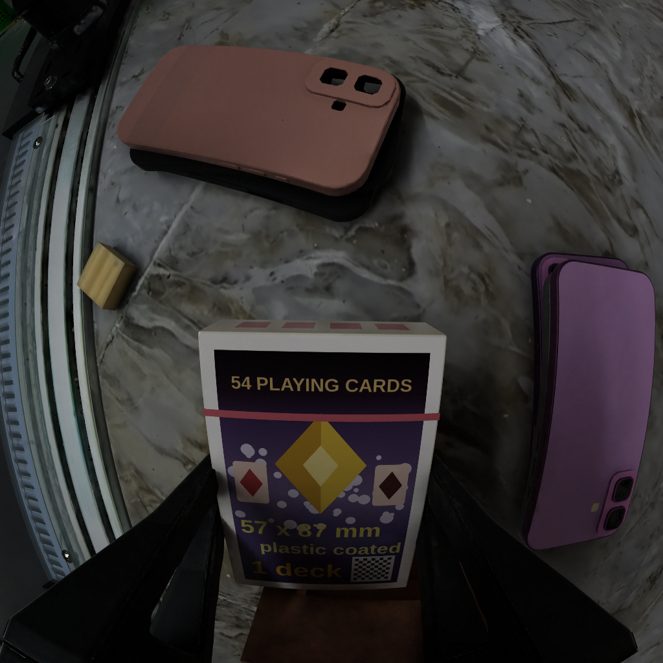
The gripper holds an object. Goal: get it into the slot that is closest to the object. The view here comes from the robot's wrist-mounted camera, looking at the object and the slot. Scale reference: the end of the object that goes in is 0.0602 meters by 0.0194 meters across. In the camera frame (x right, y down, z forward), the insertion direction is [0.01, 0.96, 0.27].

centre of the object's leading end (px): (321, 570)
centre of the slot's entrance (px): (387, 574)
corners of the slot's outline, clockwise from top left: (307, 546), (464, 548), (475, 595), (296, 594)
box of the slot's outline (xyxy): [296, 546, 475, 595]
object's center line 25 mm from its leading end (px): (321, 524)
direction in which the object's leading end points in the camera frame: [-0.02, 0.98, 0.18]
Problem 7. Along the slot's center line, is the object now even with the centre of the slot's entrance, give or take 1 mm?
no
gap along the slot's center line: 5.5 mm
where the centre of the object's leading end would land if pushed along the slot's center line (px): (321, 578)
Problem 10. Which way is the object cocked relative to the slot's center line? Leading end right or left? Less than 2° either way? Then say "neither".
neither
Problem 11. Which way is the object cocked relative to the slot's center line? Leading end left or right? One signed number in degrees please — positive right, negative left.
-1
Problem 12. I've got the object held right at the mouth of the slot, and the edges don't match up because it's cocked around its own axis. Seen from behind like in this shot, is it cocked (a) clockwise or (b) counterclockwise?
b
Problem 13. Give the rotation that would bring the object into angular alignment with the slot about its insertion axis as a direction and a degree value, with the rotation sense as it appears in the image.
clockwise 6 deg
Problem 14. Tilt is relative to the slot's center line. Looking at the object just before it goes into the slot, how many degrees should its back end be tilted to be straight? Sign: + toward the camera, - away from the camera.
+5°
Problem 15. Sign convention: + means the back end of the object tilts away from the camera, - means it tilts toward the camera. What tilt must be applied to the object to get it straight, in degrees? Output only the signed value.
-5
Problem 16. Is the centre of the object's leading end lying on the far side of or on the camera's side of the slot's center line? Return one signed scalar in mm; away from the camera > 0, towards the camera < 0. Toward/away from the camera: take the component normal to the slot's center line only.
-3.4
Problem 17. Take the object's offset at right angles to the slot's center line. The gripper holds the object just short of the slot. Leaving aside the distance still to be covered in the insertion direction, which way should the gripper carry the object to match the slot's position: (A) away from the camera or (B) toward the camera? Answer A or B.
A
